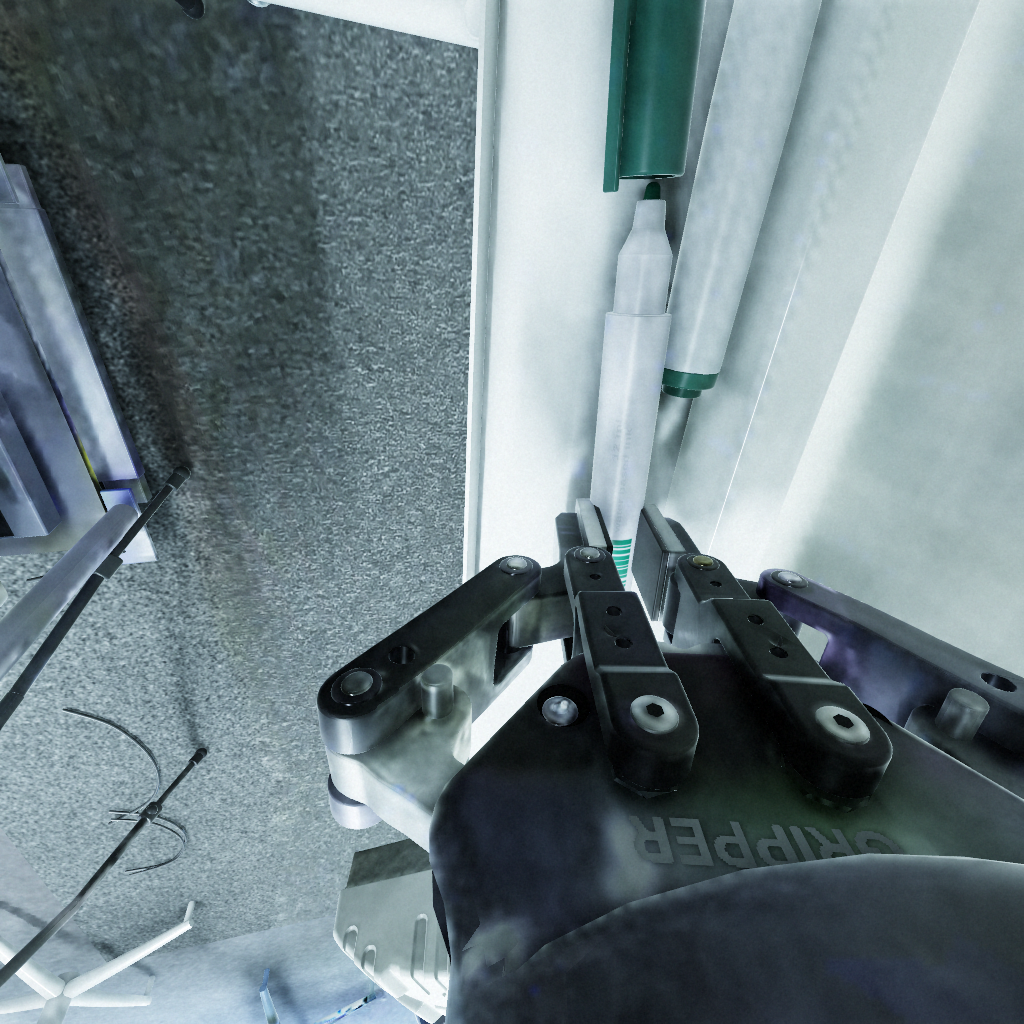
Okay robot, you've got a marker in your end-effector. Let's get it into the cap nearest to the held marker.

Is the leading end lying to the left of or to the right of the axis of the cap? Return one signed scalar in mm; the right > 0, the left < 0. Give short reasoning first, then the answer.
Leading end at (653,181), cap at (645,177)
Gap along the axis ≈ 0.8 mm
Pushed straight in, it lands at (654,178)
Its miss has a component of 8.9 px to the right
Scale that way ≈ 4.29 px/mm
Offset = 8.9 / 4.29 = 2.1 mm
So: 2.1
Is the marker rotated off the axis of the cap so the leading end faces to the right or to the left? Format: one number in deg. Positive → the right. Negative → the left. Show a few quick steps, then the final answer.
Leading end at (653,181)
50 mm back along its center line: (629,387)
If it were straight, that would be at (633,383)
The difference has a component of 2.9 px to the left
At about 3.48 px/mm, that's 2.9 / 3.48 = 0.8 mm
Its tail end leans asin(0.8 / 50) = 1° that way, so its leading end points to the right
So: 1
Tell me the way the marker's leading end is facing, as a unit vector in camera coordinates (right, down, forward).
[0.01, -0.90, -0.44]
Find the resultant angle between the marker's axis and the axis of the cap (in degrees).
5 deg
